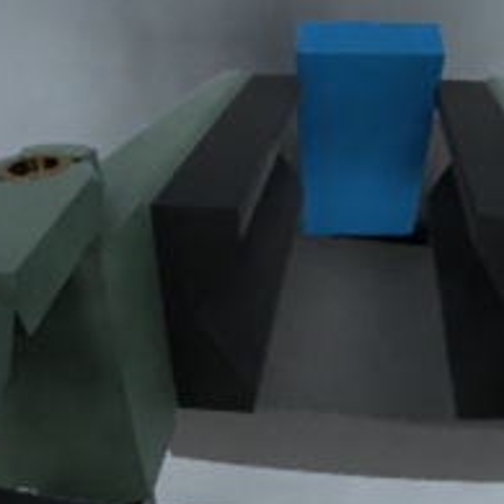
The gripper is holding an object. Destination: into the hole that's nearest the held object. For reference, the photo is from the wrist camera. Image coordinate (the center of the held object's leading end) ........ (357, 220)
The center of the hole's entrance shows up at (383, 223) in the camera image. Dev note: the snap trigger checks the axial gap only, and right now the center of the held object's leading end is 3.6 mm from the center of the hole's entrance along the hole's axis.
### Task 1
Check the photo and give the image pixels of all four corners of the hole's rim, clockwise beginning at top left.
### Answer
(328, 199), (438, 212), (439, 248), (325, 235)
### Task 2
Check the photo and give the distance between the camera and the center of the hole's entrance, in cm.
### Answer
13.5 cm
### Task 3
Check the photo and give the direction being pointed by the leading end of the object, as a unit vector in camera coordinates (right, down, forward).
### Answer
[-0.07, 0.60, 0.80]
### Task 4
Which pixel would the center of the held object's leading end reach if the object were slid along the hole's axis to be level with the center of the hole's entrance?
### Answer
(354, 230)
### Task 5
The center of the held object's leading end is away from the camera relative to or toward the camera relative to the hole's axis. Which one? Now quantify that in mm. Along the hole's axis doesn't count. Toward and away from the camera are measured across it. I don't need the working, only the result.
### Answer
3.4 mm toward
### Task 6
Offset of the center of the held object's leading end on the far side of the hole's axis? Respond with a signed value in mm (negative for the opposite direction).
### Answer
-3.4
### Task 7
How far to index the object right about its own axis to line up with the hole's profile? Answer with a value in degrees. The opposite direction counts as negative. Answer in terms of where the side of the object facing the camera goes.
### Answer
-4
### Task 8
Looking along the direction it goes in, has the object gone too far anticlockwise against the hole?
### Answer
Yes
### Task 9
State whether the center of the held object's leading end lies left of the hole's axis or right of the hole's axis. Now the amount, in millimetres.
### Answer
5.0 mm left
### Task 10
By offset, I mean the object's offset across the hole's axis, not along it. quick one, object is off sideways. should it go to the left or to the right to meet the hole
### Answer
to the right
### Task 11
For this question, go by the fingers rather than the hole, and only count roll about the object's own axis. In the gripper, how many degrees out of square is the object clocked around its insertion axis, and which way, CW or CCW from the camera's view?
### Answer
4° CCW
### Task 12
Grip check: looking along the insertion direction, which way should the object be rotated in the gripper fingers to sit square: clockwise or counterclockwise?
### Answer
Clockwise
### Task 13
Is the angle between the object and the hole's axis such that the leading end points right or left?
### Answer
Right
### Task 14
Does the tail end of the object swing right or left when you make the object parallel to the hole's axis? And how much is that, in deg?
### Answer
5° right
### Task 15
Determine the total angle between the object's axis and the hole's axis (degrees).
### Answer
5
